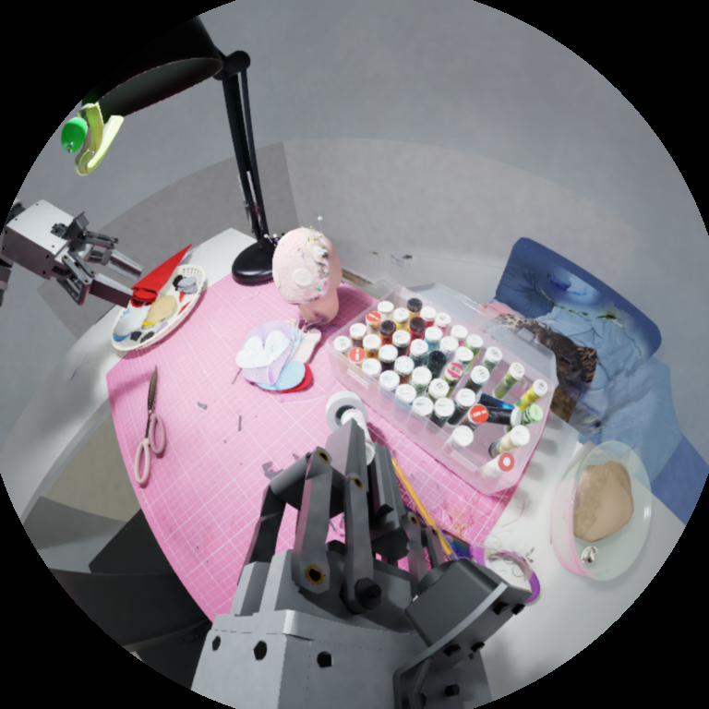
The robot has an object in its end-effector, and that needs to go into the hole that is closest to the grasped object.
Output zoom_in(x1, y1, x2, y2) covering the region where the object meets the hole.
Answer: zoom_in(290, 360, 390, 460)
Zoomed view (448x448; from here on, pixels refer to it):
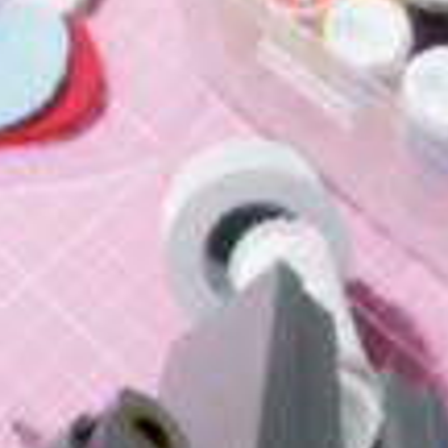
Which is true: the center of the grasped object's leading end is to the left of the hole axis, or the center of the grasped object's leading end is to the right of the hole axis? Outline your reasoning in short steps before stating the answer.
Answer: Leading end at [282, 268], hole at [257, 257]
Gap along the axis ≈ 8.3 mm
Pushed straight in, it lands at [278, 254]
Its miss has a component of 20.3 px to the right
Scale that way ≈ 5.26 px/mm
Offset = 20.3 / 5.26 = 3.9 mm
Answer: right
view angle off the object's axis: 23°
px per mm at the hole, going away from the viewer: 5.0
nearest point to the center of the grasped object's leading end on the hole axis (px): [261, 271]
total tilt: 4°
